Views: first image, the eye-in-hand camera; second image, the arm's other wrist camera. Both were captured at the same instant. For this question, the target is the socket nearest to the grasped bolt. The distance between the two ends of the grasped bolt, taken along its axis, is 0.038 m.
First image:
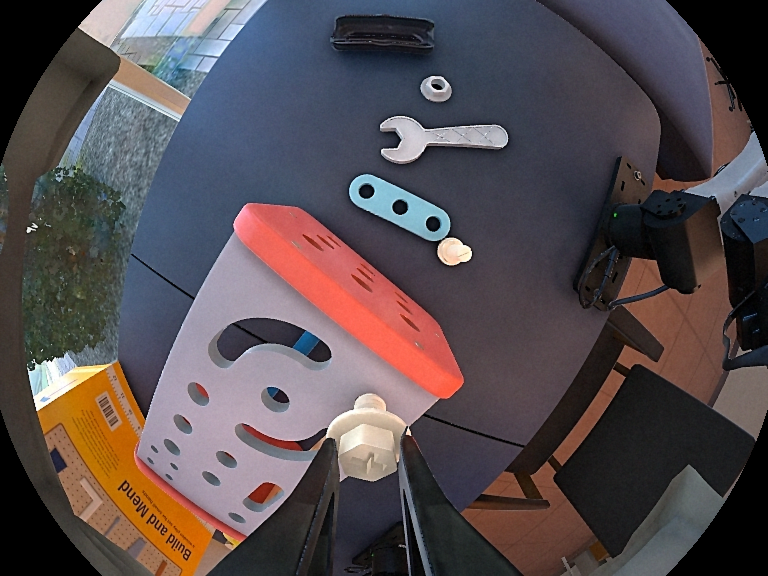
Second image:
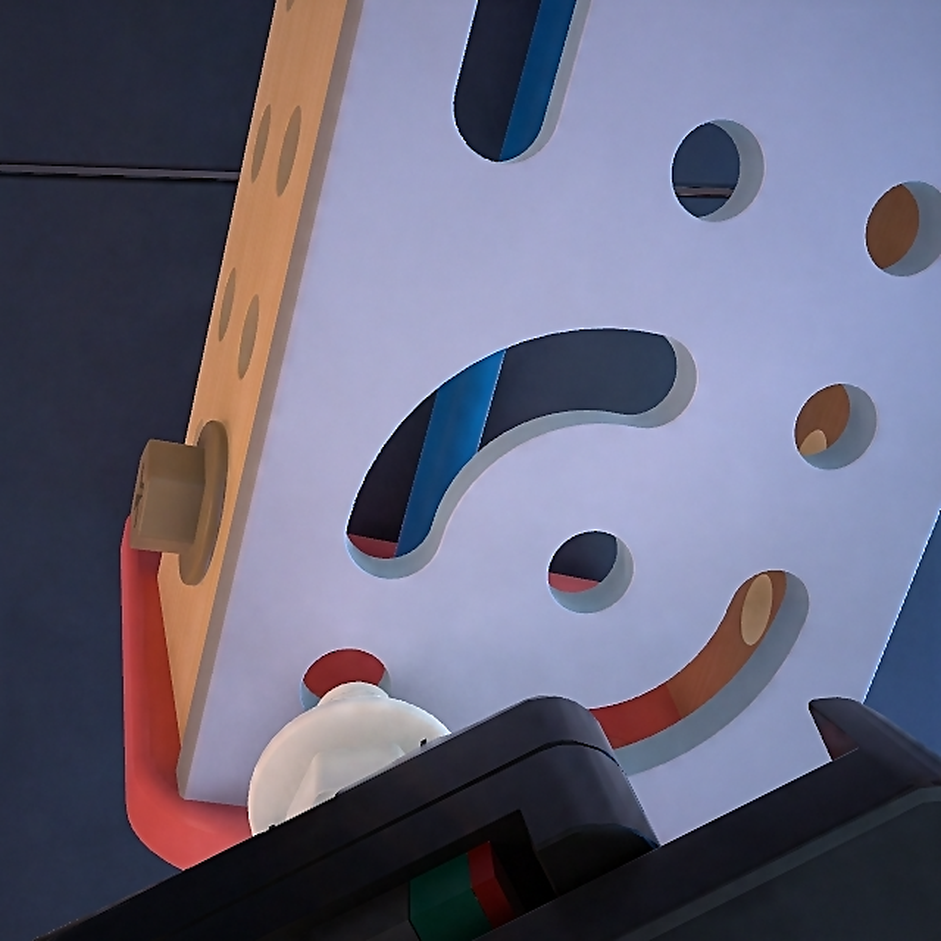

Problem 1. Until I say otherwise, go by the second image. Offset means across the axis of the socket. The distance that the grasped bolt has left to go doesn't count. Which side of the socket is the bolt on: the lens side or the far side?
the far side
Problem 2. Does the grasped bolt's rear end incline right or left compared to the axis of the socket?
left
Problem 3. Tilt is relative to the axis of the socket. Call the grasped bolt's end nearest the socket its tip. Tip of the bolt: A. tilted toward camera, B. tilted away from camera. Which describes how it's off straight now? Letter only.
B
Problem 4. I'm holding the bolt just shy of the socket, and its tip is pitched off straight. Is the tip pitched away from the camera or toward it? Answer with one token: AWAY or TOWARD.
AWAY
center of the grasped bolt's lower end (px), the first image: [369, 403]
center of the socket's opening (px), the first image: [369, 407]
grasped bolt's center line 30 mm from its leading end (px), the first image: [367, 448]
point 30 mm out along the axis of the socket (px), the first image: [366, 449]
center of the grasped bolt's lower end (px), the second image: [355, 712]
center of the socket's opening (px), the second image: [346, 689]
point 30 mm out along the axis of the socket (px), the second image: [361, 791]
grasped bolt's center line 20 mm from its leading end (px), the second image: [361, 775]
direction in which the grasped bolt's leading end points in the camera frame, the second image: [-0.15, -0.25, 0.96]
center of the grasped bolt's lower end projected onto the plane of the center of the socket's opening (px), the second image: [354, 706]
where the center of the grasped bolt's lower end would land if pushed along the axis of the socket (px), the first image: [369, 401]
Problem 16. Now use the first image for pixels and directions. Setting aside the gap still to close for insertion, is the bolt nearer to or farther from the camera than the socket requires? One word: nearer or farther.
nearer
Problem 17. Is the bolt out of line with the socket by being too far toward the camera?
Yes
